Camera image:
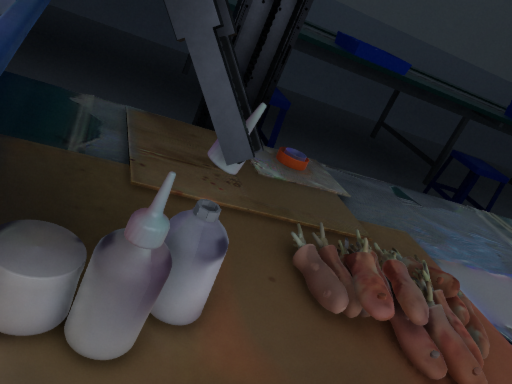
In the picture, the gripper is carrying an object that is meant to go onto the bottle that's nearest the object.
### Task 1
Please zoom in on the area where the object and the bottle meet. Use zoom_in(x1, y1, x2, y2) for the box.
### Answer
zoom_in(110, 60, 320, 270)
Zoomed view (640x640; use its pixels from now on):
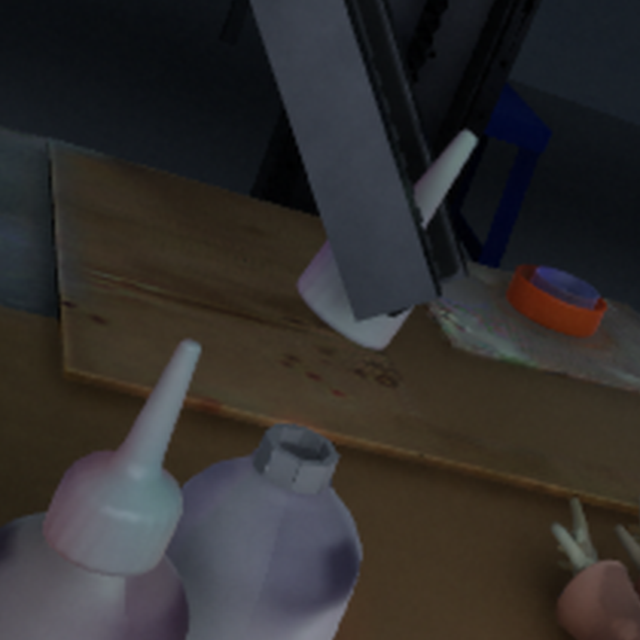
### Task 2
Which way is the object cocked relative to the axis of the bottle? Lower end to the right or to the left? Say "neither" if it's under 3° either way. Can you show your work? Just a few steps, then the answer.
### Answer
Lower end at (339, 316)
30 mm back along its center line: (452, 161)
If it were straight, that would be at (413, 137)
The difference has a component of 45.3 px to the right
At about 6.96 px/mm, that's 45.3 / 6.96 = 6.5 mm
Its top leans asin(6.5 / 30) = 13° that way, so its lower end points to the left
=> Left
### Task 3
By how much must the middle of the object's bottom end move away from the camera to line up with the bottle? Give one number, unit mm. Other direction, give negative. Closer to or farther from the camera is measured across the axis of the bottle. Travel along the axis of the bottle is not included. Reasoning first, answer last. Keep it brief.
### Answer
Lower end at (339, 316), bottle at (302, 444)
Gap along the axis ≈ 24.5 mm
Pushed straight on, it lands at (285, 449)
Its miss has a component of 11.9 px nearer to the camera
Scale that way ≈ 2.83 px/mm
Offset = 11.9 / 2.83 = 4.2 mm
=> +4.2
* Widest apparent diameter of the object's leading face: 110 px
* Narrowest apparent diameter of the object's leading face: 41 px
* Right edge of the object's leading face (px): (384, 347)
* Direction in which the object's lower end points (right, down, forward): [-0.57, 0.72, 0.39]
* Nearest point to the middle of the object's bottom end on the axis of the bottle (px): (357, 313)
